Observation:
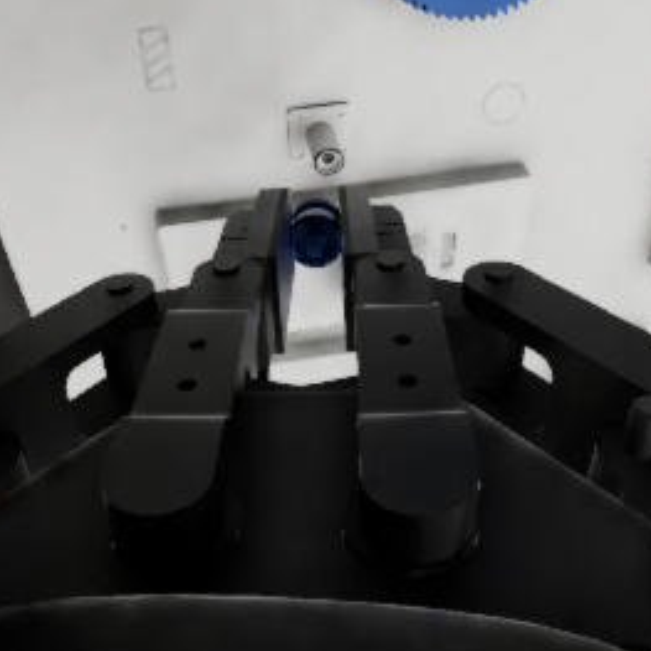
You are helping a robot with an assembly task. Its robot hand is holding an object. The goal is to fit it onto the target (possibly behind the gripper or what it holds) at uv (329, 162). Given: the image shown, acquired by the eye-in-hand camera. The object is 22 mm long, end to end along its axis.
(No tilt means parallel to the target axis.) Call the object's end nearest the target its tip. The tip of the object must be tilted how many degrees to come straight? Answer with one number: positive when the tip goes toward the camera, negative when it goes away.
+25°

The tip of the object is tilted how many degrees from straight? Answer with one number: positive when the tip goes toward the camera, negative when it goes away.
-25°

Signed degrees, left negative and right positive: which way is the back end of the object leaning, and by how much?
-5°

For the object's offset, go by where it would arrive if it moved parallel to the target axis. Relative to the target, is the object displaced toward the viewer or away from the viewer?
Away from the viewer

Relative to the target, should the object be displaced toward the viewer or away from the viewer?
Toward the viewer

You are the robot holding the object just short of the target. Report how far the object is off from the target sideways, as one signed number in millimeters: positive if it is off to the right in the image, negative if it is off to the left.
-8 mm
